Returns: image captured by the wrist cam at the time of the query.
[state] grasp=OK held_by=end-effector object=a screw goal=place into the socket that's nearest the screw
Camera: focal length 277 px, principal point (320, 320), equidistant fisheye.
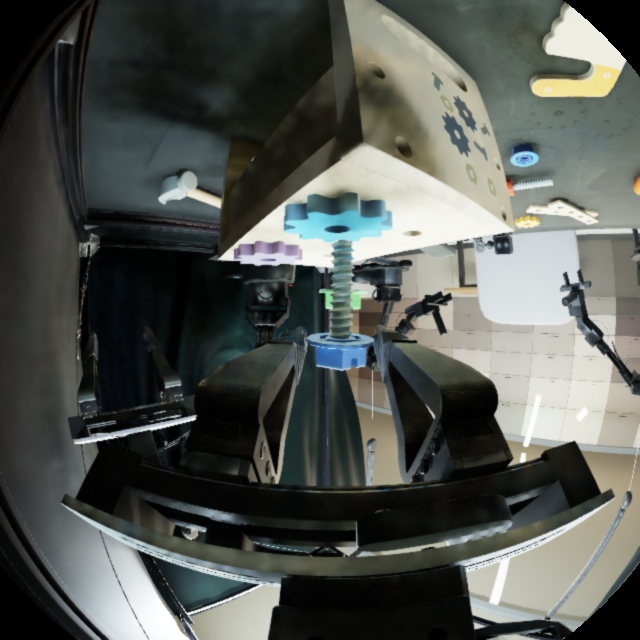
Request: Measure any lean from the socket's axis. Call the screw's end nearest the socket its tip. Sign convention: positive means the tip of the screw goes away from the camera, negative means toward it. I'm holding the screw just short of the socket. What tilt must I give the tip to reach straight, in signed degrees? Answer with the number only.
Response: 5
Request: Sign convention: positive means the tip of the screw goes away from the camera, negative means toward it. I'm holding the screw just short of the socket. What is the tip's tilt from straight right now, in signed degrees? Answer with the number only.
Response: -5
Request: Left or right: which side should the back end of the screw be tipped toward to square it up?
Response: Right
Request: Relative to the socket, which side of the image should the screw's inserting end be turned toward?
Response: Left
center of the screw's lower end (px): (341, 242)
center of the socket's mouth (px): (337, 229)
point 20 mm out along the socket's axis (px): (338, 269)
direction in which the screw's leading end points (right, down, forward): [0.02, -0.99, -0.12]
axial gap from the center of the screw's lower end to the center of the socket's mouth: 7 mm
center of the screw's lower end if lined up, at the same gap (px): (337, 243)
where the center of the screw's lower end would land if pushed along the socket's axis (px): (341, 229)
